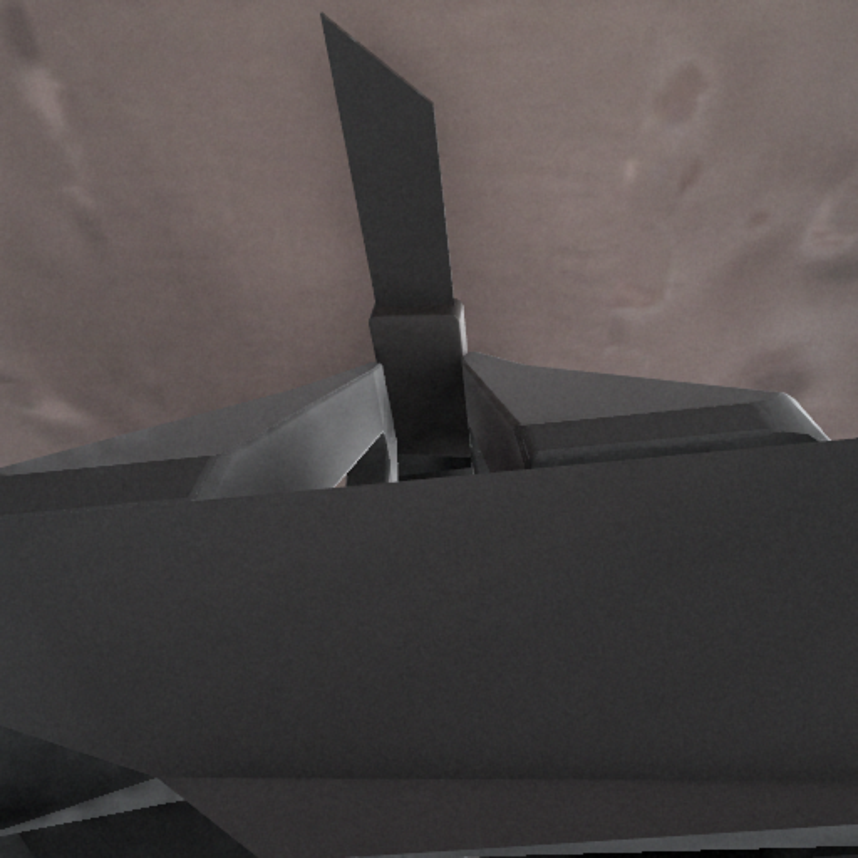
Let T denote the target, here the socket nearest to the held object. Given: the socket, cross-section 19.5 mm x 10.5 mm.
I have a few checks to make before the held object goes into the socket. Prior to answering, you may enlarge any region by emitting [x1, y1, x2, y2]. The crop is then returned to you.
[250, 210, 590, 550]
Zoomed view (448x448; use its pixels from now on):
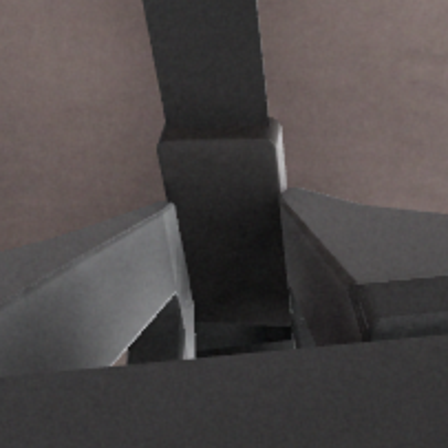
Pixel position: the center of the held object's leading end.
(245, 314)
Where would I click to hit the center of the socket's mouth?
(247, 317)
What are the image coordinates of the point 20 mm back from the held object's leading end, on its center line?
(227, 197)
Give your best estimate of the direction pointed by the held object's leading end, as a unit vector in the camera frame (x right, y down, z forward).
[0.11, 0.73, 0.67]
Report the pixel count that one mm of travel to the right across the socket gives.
7.3
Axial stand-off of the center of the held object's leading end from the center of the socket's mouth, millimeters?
1.3 mm
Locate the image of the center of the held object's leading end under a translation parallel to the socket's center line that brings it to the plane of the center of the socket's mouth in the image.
(246, 320)
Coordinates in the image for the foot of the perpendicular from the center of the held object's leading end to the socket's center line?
(246, 311)
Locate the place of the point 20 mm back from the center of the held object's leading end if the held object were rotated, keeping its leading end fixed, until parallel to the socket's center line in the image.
(230, 194)
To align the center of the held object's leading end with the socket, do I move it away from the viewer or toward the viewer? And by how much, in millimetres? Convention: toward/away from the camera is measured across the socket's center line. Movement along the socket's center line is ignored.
0.6 mm away
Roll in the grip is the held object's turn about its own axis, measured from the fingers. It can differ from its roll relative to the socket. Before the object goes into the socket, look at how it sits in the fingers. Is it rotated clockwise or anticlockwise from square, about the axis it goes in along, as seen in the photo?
It's rotated clockwise from square.
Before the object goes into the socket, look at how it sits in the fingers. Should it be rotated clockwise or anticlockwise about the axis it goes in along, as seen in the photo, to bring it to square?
It should be rotated anticlockwise.
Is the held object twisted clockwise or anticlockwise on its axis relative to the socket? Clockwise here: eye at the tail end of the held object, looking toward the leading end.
Clockwise
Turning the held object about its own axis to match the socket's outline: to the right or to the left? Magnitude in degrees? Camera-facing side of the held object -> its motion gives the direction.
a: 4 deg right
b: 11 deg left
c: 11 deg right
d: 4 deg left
c
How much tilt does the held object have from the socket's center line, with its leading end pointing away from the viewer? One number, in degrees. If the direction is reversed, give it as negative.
1
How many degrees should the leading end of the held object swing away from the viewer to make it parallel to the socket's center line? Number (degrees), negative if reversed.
-1
